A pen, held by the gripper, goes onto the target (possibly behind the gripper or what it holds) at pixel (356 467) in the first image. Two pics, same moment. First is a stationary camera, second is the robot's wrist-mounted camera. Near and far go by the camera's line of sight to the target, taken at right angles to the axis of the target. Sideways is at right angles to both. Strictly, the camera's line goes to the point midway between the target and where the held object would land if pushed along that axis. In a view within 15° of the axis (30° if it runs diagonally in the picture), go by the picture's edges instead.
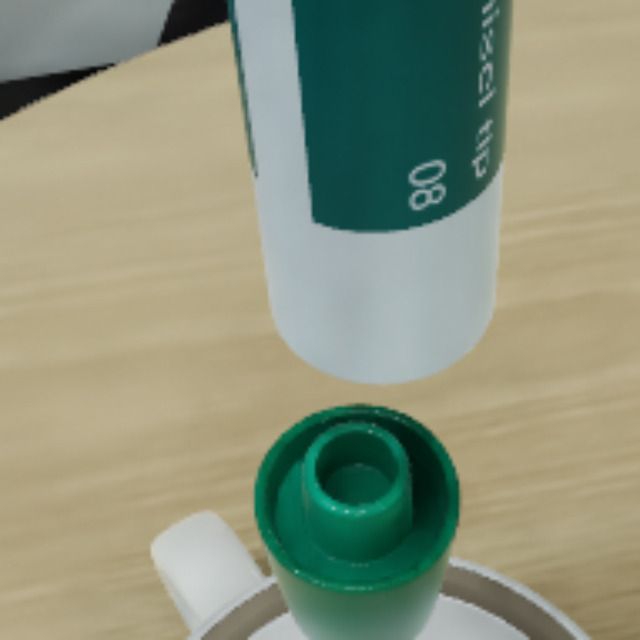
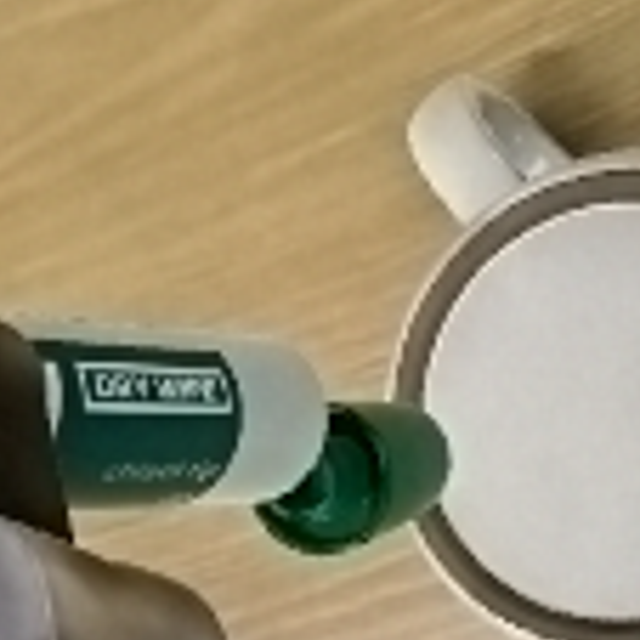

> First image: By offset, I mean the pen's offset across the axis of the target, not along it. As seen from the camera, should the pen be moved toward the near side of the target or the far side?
near

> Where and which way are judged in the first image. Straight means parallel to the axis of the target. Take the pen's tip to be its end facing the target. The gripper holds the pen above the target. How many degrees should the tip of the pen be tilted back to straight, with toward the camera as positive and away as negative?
-3.7°

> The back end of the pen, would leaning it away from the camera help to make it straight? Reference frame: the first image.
No

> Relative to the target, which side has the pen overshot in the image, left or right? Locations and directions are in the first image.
Right

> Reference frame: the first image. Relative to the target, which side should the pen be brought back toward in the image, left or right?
Left
